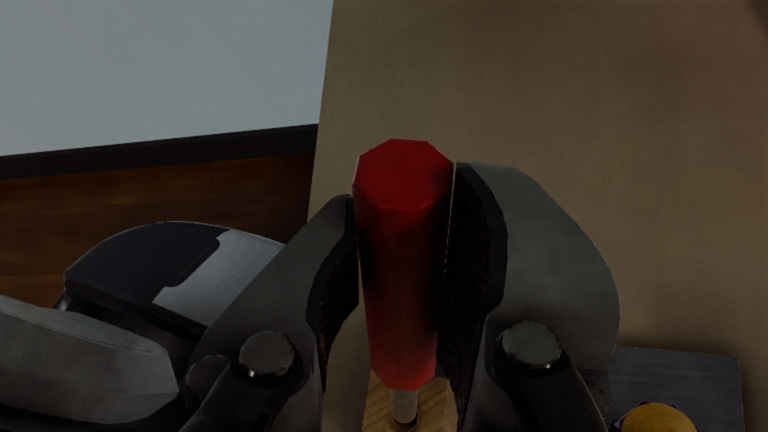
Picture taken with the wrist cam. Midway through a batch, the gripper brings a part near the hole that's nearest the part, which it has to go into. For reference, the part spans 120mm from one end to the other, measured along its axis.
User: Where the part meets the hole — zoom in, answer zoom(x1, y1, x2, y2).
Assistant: zoom(320, 302, 450, 432)
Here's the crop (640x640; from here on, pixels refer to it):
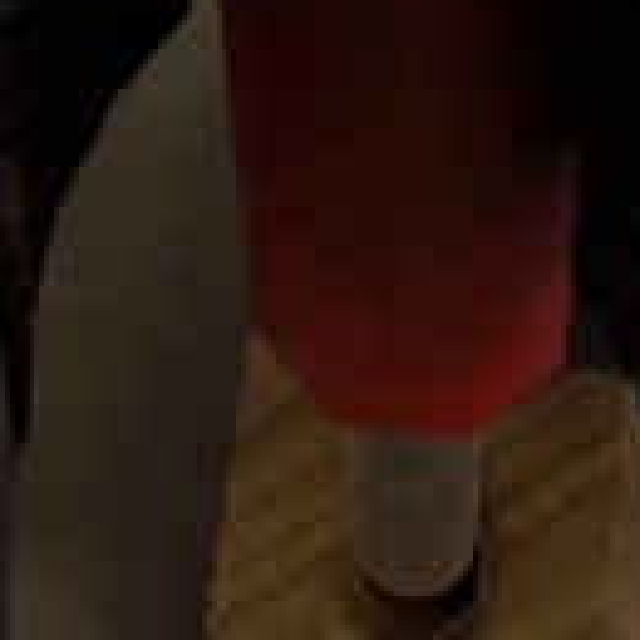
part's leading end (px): [414, 539]
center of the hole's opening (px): [408, 558]
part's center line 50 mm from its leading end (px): [413, 215]
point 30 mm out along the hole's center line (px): [305, 514]
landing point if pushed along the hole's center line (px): [456, 558]
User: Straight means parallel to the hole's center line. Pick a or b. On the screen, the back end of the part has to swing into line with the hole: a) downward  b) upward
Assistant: a
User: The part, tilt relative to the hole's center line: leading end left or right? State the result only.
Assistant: left
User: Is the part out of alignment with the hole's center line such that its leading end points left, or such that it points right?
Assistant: left
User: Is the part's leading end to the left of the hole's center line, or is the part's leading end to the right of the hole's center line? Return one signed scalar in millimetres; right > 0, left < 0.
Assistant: 3.6
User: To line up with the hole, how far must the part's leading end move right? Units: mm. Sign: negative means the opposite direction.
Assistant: -3.6
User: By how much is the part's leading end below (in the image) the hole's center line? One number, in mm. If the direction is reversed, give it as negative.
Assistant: 0.1
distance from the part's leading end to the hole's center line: 3.6 mm
